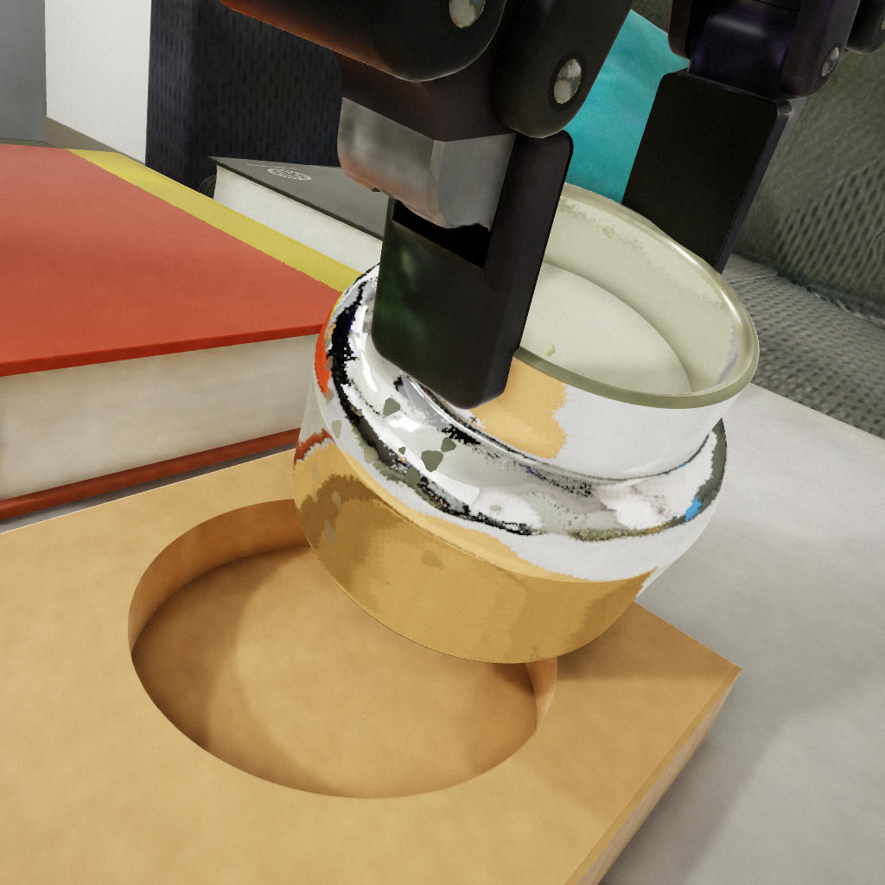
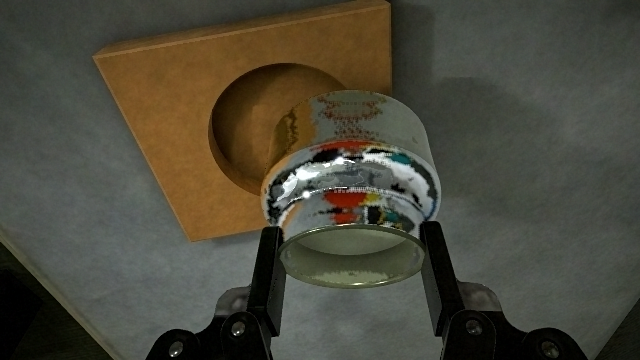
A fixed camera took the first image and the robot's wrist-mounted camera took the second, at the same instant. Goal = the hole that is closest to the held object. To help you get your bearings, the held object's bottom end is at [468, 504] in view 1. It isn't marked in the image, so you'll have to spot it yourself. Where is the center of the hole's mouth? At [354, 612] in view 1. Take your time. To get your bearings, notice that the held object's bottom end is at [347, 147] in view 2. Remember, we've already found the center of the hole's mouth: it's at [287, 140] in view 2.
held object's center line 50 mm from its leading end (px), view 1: [560, 330]
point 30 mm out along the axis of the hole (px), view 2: [290, 171]
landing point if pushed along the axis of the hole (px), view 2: [341, 132]
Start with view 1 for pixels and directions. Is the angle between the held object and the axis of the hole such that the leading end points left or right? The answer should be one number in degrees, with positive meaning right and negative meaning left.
-7
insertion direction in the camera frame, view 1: [-0.21, 0.87, 0.44]
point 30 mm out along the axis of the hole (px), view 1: [380, 486]
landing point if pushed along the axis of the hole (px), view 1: [451, 565]
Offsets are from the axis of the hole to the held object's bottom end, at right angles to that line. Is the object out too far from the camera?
Yes
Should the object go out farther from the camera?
No
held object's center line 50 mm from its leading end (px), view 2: [350, 235]
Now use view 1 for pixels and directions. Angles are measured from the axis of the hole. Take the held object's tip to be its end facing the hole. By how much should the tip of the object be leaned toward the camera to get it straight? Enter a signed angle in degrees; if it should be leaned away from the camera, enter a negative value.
18°
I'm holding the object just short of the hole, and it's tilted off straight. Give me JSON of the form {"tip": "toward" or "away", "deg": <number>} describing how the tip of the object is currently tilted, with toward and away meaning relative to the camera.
{"tip": "away", "deg": 18}
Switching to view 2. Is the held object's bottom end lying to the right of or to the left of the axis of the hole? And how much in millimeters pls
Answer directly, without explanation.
right, 29.8 mm
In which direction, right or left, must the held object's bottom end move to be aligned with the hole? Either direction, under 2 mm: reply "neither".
left
